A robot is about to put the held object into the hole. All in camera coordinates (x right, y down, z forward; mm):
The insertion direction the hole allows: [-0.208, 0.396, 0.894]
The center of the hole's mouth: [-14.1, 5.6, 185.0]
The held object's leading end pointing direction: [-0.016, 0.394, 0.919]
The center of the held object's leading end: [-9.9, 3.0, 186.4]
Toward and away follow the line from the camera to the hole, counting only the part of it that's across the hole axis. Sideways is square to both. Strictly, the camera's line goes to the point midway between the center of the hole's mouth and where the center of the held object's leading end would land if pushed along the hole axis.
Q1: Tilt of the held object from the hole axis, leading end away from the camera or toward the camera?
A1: Away
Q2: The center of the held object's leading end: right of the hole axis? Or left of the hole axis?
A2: Right
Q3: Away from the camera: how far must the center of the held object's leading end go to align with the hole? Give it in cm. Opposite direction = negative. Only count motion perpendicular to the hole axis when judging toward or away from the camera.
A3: -0.41
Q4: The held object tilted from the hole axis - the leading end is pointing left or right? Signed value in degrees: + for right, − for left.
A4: 10
